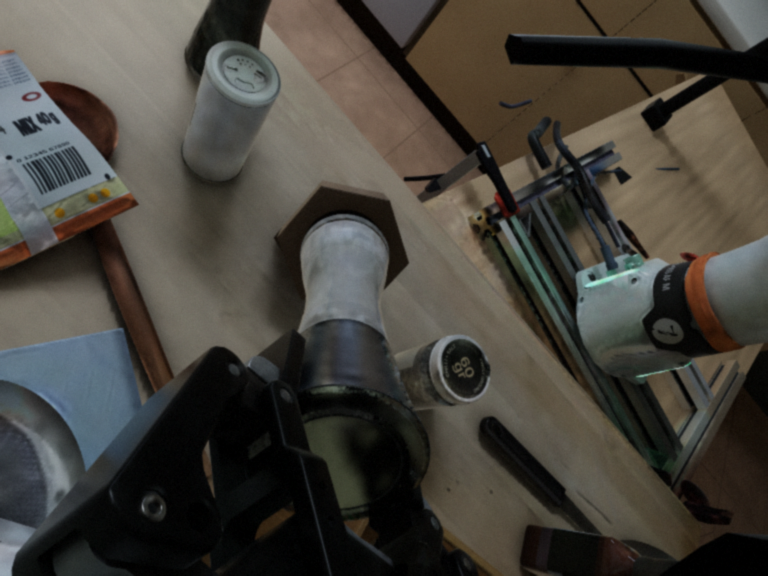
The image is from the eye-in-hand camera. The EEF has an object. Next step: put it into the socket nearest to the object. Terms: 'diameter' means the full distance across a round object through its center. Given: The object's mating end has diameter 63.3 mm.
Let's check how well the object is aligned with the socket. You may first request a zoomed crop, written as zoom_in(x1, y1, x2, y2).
zoom_in(150, 20, 570, 440)
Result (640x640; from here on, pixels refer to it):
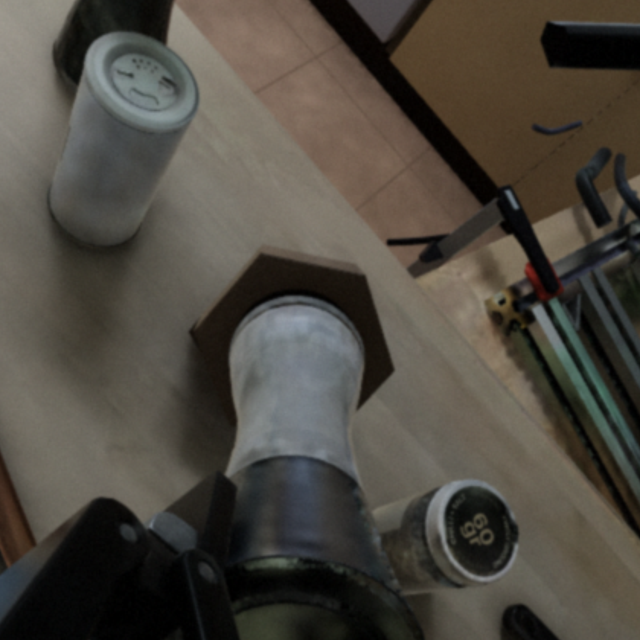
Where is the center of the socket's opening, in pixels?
[296, 352]
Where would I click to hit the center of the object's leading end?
[297, 360]
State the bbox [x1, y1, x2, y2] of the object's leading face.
[229, 296, 364, 420]
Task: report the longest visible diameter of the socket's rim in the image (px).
127 px
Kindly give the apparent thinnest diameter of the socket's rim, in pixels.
122 px
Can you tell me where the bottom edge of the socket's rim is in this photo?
[297, 412]
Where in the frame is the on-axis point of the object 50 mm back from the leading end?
[295, 407]
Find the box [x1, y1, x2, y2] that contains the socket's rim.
[232, 289, 358, 411]
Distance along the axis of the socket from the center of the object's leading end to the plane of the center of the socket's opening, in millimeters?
Unclear from nearly end-on: roughly 0 to 36 mm. A look from the side would settle it.
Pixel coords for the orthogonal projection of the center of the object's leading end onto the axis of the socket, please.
[297, 366]
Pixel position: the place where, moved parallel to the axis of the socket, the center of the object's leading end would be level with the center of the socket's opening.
[295, 347]
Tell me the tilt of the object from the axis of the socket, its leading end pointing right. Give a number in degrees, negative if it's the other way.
+3
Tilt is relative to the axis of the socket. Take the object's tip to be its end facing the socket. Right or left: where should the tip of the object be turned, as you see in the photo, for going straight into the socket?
left
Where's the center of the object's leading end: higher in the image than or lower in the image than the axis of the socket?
Higher
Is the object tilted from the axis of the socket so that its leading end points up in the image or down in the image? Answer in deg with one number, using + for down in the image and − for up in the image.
-8
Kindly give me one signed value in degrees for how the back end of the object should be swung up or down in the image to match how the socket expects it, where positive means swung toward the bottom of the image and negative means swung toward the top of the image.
-8°
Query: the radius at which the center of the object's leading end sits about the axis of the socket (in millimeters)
2.7 mm
